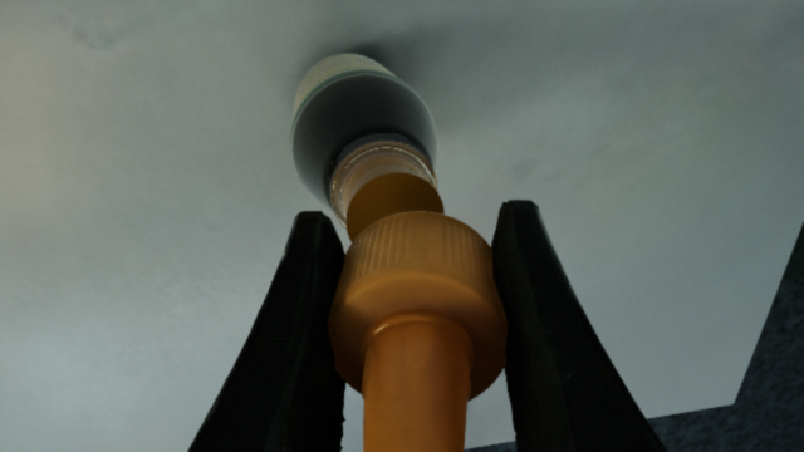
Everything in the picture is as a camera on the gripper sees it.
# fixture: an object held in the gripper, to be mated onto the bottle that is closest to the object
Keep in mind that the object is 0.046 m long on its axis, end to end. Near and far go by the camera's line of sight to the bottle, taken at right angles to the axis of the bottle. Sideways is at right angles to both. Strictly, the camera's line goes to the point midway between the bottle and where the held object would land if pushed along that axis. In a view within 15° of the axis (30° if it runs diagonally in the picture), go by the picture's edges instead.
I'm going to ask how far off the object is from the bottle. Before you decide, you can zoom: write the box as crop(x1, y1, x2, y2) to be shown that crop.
crop(170, 22, 600, 452)
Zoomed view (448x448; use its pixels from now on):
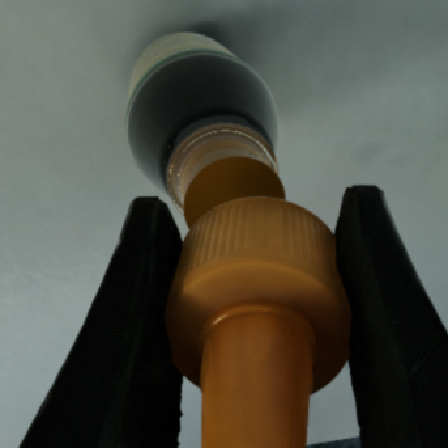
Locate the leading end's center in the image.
x=260, y=268
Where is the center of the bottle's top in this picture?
x=235, y=206
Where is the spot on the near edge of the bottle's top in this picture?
x=216, y=160
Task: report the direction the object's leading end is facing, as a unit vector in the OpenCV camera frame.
[0.06, -0.47, 0.88]
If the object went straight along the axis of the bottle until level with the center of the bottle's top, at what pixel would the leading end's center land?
x=233, y=205
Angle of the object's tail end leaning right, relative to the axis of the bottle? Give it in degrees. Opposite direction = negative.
-14
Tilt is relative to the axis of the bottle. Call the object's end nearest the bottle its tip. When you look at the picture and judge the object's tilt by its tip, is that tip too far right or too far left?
The tip is too far right.
